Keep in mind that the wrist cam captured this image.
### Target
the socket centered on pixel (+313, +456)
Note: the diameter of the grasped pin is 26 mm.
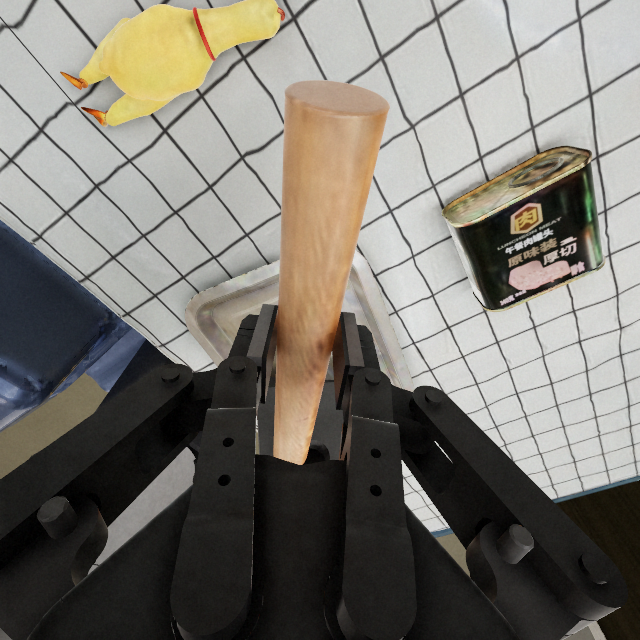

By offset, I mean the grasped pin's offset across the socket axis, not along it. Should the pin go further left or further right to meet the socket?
right
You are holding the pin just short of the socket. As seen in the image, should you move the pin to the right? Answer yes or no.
Yes
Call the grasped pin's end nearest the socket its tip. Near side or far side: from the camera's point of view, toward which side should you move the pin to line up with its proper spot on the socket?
Far side
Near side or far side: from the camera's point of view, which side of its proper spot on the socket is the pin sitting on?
Near side
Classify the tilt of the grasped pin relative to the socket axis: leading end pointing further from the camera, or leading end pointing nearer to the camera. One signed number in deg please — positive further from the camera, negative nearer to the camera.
1
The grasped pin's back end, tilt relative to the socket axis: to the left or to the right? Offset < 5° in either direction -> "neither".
neither
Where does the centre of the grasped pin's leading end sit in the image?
(290, 452)
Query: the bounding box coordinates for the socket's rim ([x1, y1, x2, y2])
[296, 439, 329, 474]
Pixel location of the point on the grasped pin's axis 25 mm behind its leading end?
(292, 439)
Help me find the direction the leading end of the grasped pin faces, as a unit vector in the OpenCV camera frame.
[-0.11, 0.66, 0.75]
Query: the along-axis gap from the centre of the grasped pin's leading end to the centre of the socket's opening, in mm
14.0
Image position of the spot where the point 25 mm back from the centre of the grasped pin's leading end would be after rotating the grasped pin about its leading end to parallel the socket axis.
(292, 439)
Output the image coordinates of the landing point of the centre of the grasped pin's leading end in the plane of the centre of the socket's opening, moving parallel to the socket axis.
(289, 458)
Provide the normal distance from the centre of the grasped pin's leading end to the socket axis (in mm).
19.5
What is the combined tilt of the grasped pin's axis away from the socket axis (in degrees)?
1
